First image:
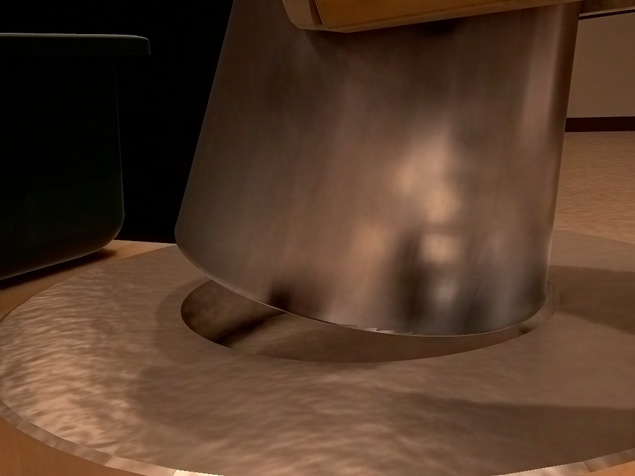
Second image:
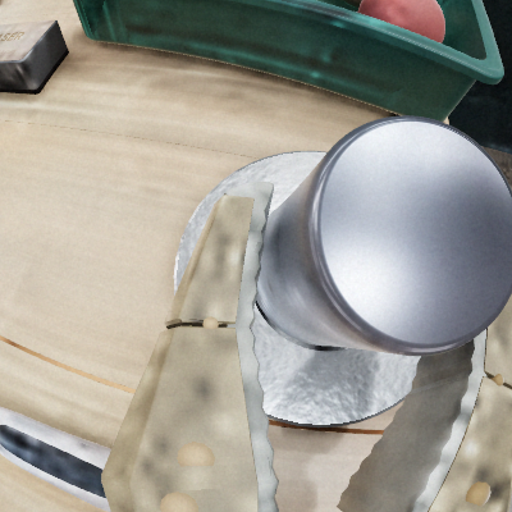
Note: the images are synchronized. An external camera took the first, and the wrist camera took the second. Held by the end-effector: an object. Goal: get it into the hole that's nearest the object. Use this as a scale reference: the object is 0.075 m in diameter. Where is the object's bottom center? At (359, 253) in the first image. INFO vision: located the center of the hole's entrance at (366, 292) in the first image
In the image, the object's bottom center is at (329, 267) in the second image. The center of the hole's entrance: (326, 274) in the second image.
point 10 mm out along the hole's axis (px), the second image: (331, 268)
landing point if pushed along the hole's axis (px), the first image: (360, 292)
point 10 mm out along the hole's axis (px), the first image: (365, 245)
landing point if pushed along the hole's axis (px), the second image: (325, 272)
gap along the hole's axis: 8 mm
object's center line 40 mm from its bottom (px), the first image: (396, 55)

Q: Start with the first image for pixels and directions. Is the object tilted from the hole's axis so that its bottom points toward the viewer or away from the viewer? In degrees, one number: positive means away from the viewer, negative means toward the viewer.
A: 5

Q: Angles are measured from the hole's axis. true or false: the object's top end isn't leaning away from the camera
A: true

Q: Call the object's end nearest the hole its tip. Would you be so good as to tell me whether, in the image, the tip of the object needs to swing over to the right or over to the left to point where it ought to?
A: It needs to swing 12° over to the right.
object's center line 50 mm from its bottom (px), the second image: (357, 256)

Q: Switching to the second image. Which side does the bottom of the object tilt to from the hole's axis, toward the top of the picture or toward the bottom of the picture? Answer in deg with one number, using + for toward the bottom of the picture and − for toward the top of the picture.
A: -13

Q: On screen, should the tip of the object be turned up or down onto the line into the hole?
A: down
